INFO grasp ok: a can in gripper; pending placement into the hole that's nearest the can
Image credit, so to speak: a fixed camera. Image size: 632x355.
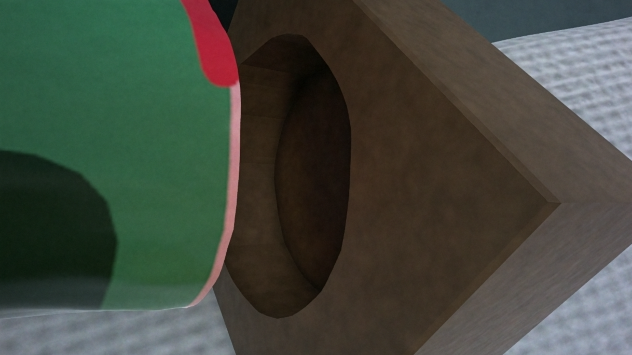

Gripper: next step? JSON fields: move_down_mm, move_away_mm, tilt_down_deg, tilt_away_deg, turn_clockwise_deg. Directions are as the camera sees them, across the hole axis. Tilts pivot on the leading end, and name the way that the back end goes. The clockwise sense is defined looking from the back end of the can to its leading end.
{"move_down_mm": 4.9, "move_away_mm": -0.1, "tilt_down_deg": -1, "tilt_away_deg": -1, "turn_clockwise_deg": 0}
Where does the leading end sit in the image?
[181, 152]
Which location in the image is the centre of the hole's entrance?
[265, 175]
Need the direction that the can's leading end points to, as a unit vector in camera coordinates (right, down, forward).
[0.81, 0.00, 0.59]
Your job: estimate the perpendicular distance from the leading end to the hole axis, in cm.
0.5 cm
